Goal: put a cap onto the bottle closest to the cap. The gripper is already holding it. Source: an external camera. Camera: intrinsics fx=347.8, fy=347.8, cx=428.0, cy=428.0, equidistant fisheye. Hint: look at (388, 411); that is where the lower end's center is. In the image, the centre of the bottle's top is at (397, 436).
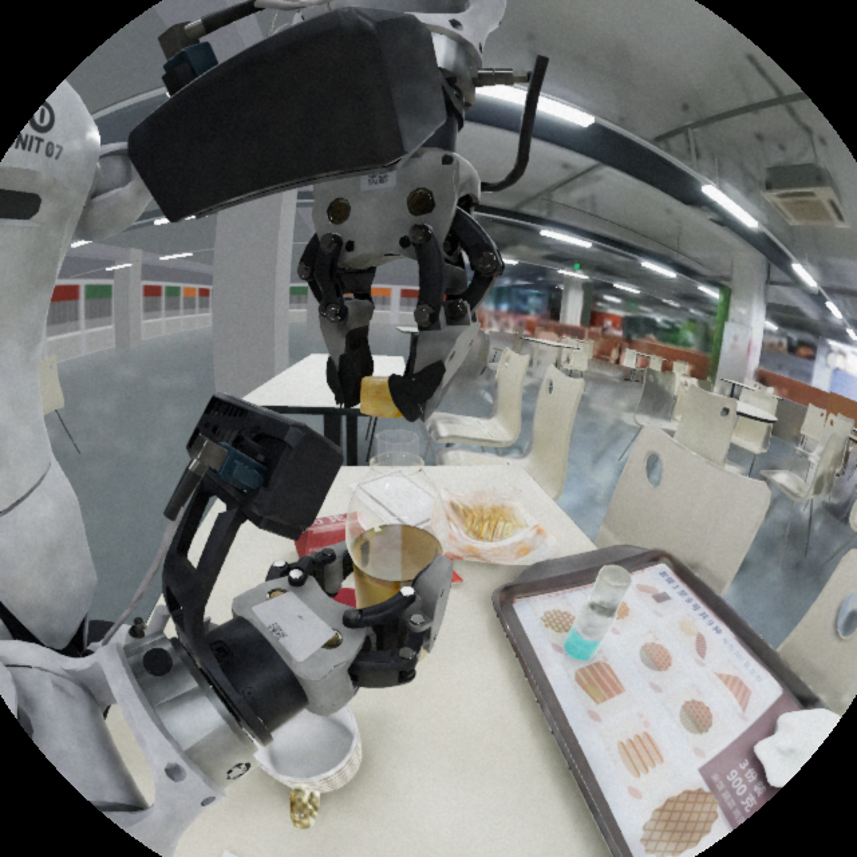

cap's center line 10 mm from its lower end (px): (389, 392)
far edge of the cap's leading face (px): (388, 406)
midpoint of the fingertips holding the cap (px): (391, 410)
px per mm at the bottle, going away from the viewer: 0.7
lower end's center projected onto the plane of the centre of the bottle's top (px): (388, 438)
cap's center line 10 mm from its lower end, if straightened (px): (388, 392)

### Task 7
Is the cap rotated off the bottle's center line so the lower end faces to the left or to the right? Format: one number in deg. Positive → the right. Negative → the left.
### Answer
-1

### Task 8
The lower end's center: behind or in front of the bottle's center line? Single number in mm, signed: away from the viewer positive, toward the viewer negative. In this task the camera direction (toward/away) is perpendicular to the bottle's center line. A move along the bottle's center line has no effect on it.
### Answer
-3.0

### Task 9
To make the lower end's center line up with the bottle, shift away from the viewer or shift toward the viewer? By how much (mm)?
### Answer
3.0 mm away

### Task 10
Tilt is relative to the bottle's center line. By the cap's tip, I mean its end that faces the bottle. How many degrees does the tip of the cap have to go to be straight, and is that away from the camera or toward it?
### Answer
5°, away from the camera

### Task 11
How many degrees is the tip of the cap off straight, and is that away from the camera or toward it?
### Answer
5°, toward the camera
